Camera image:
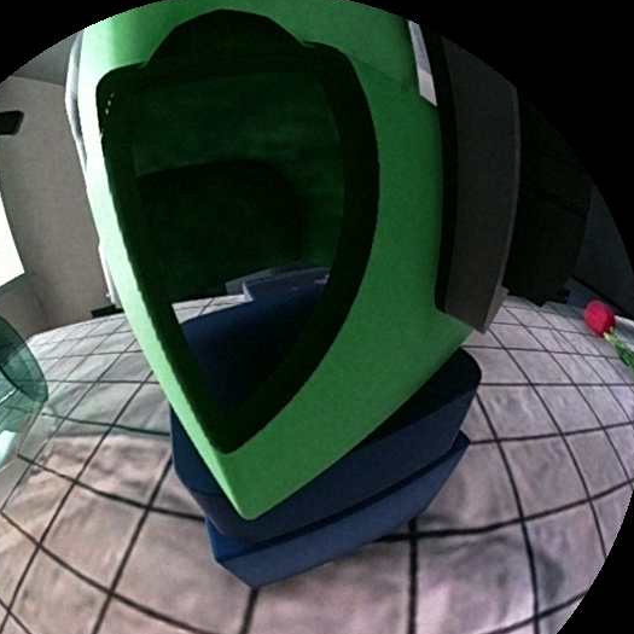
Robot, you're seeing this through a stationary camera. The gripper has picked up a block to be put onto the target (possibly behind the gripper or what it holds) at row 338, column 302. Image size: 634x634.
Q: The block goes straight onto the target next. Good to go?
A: Not yet. Swing the block's back end 3.9° left and 4.0° farther from the camera, pivoting on its bottom. Roll it 16.5° clockwise, as seen from its back end. Move the block 1.8 mm right and 3.4 mm closer to the camera. Then push it straight on.
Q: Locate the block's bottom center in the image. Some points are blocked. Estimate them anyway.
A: (291, 315)
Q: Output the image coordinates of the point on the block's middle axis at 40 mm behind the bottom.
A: (278, 123)
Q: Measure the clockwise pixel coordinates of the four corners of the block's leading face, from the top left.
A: (127, 319), (302, 258), (473, 331), (247, 524)
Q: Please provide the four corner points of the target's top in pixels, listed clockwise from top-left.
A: (166, 324), (344, 279), (499, 373), (174, 513)
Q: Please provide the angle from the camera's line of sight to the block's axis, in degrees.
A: 61.1°
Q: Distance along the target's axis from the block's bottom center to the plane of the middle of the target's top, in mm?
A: 4.0 mm
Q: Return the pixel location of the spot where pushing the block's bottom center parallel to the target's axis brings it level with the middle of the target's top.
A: (293, 331)
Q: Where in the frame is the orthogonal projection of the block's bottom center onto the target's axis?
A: (300, 321)
